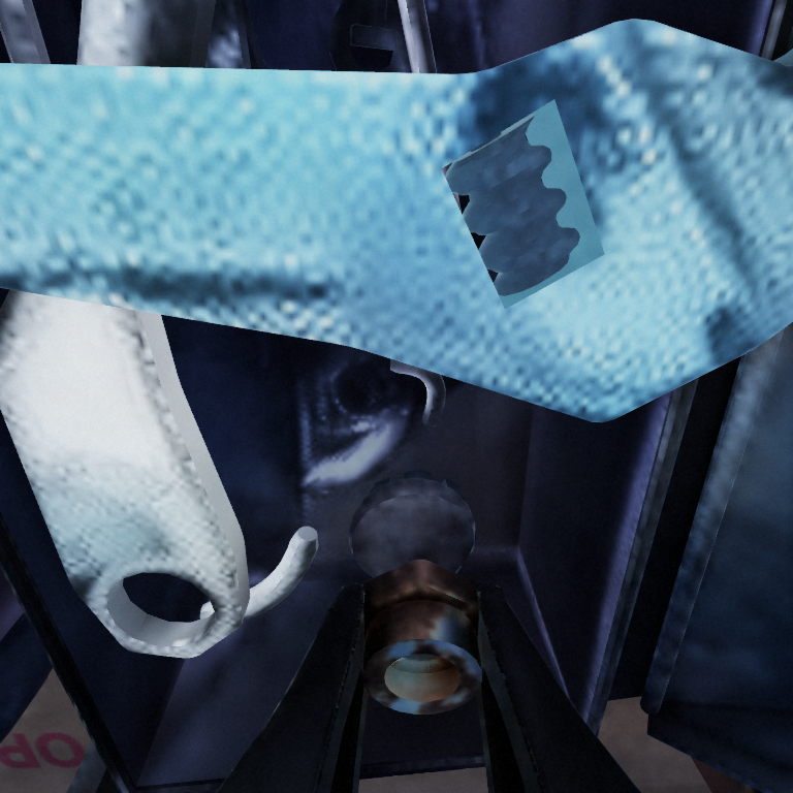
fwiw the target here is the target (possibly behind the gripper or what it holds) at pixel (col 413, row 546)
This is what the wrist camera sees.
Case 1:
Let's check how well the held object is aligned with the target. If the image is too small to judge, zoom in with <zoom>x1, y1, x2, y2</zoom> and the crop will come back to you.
<zoom>280, 420, 560, 700</zoom>
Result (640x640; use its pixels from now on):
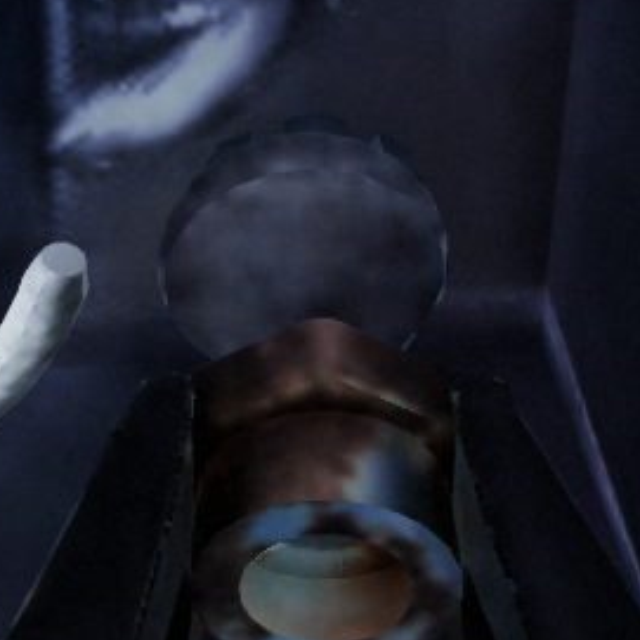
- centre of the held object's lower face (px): (320, 421)
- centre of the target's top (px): (305, 287)
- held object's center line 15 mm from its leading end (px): (325, 579)
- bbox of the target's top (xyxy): [164, 175, 443, 387]
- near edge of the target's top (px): (291, 173)
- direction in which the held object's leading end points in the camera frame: [0.02, -0.43, 0.90]
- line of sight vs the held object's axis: 50.4°
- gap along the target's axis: 1.5 cm
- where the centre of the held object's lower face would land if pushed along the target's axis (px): (306, 301)
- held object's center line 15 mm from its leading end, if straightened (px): (339, 578)
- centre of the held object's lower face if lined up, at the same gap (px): (319, 406)
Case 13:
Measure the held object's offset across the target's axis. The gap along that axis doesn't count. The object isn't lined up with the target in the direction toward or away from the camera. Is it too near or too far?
Too far
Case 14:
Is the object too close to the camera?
No.
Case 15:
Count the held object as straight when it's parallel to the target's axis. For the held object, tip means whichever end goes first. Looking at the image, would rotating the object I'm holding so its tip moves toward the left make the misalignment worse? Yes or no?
No
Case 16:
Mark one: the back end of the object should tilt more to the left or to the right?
right
